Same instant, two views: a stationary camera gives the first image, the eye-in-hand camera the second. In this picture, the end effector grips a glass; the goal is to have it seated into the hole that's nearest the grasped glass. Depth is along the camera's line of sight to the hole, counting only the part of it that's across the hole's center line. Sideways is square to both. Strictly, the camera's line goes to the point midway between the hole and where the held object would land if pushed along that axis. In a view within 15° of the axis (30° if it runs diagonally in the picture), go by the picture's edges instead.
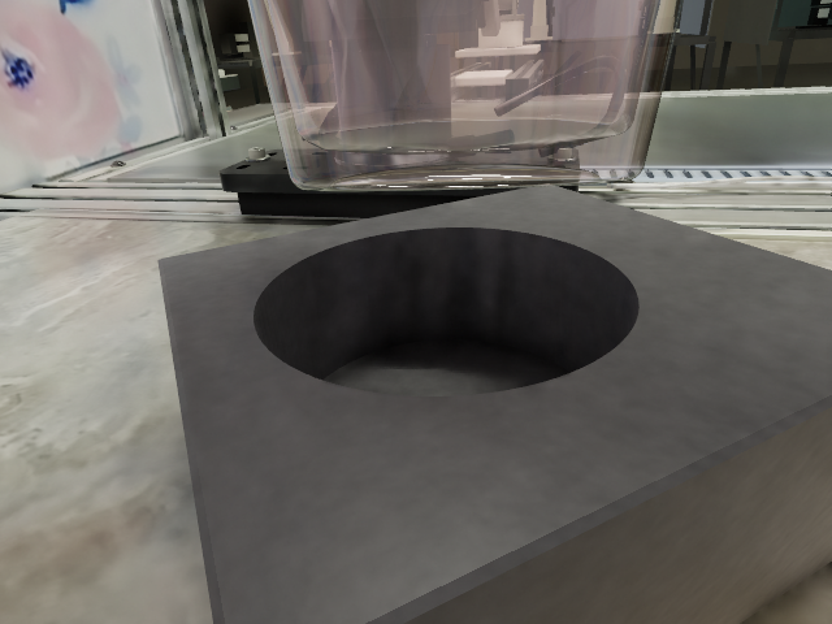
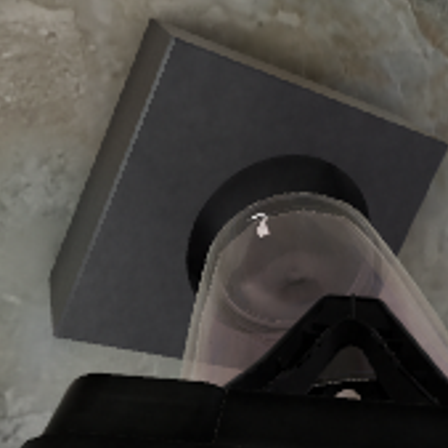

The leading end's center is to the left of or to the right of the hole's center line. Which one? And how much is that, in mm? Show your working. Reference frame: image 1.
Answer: Leading end at (462, 187), hole at (441, 286)
Gap along the axis ≈ 19.8 mm
Pushed straight in, it lands at (463, 284)
Its miss has a component of 21.8 px right
Scale that way ≈ 4.99 px/mm
Offset = 21.8 / 4.99 = 4.4 mm
Answer: Right, 4.4 mm
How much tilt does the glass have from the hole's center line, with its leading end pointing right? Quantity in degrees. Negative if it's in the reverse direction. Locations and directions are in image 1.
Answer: -1
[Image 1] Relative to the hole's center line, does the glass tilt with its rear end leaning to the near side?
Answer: No
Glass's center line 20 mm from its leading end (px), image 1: (460, 71)
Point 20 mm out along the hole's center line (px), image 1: (438, 187)
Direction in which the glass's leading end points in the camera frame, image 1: [0.03, 0.98, 0.20]
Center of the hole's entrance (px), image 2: (282, 247)
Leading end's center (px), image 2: (293, 265)
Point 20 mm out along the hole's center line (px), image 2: (301, 272)
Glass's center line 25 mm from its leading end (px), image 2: (303, 315)
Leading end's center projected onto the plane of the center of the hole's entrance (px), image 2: (275, 241)
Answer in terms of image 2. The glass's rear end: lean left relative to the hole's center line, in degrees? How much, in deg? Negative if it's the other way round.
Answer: +16
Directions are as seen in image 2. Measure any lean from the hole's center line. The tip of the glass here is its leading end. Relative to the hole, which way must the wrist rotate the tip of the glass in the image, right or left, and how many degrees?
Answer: Left, 16 degrees
